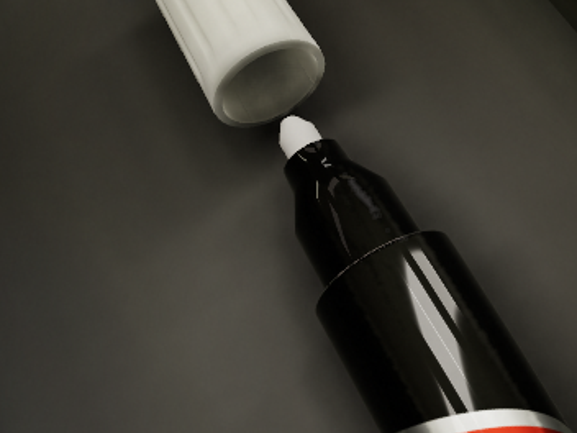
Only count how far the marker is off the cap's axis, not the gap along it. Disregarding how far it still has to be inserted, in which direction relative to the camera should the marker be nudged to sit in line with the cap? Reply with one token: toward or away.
toward
